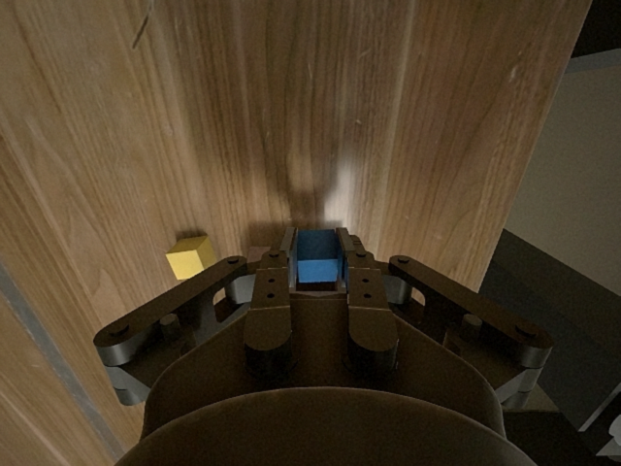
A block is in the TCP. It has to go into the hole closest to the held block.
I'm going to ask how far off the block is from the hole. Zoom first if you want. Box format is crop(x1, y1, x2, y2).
crop(250, 220, 350, 320)
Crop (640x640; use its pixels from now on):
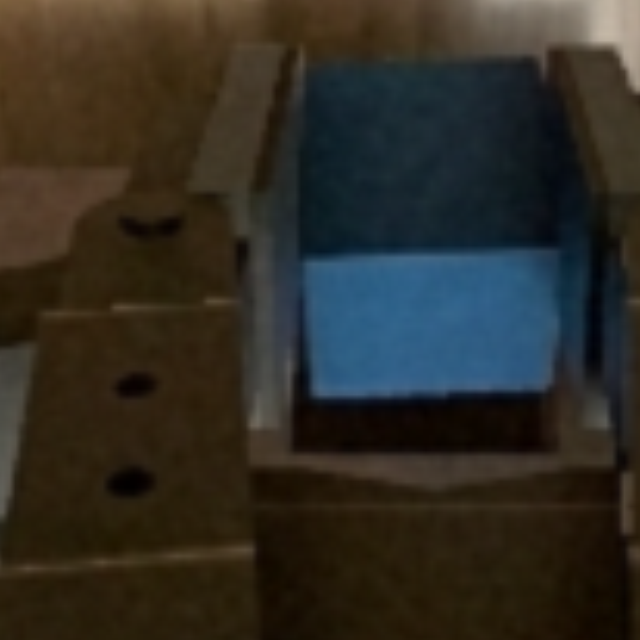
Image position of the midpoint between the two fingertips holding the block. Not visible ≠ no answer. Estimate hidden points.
(425, 160)
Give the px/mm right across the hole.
9.0
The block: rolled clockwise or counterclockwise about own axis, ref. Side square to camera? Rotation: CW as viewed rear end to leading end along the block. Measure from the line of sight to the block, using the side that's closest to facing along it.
Counterclockwise
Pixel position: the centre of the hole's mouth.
(418, 333)
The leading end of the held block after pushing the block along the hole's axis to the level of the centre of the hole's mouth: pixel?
(424, 310)
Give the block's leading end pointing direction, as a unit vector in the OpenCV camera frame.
[0.01, 0.67, 0.74]
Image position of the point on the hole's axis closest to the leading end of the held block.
(418, 318)
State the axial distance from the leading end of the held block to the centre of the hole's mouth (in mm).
3.0
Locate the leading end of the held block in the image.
(424, 295)
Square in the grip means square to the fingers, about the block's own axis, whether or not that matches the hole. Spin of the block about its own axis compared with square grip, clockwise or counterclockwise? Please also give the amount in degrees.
3° counterclockwise
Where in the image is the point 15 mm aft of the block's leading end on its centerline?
(426, 213)
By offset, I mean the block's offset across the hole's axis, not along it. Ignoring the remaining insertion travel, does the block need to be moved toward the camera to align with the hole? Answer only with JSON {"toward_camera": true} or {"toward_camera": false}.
{"toward_camera": true}
